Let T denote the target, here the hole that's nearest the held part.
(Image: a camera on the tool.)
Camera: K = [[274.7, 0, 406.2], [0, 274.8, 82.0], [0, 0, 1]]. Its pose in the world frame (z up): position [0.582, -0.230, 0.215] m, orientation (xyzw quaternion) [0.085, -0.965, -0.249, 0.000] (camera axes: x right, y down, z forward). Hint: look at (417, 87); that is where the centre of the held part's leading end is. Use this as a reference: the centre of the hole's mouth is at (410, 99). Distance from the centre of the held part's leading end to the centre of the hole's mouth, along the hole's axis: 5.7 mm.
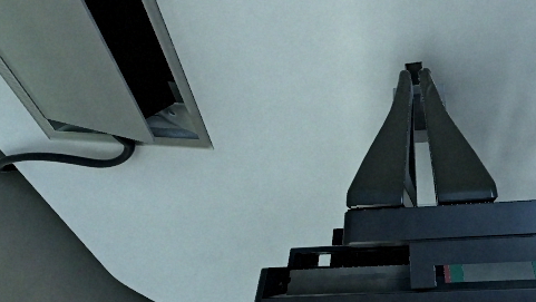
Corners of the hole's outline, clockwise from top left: (401, 95), (419, 93), (420, 103), (401, 105)
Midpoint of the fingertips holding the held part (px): (415, 74)
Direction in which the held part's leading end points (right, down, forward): [0.13, 0.56, 0.82]
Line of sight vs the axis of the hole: 31 degrees
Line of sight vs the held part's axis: 34 degrees
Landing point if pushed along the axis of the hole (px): (418, 92)
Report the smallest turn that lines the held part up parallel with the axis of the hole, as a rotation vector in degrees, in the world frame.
[0, 0, 0]
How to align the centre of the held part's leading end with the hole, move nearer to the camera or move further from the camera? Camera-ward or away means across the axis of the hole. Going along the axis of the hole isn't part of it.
Nearer
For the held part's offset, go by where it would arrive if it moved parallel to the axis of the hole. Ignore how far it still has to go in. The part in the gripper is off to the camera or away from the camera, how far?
Away from the camera, 3.2 mm.
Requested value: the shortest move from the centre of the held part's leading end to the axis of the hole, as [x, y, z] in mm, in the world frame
[4.2, 3.2, 3.5]
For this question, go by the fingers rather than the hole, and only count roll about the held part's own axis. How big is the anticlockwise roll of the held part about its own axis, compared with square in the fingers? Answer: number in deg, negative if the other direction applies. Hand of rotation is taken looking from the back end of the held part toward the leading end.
2
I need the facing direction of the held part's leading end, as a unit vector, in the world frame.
[-0.26, 0.85, -0.45]
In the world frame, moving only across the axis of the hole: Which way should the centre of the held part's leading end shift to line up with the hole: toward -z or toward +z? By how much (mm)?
+z, 3.5 mm
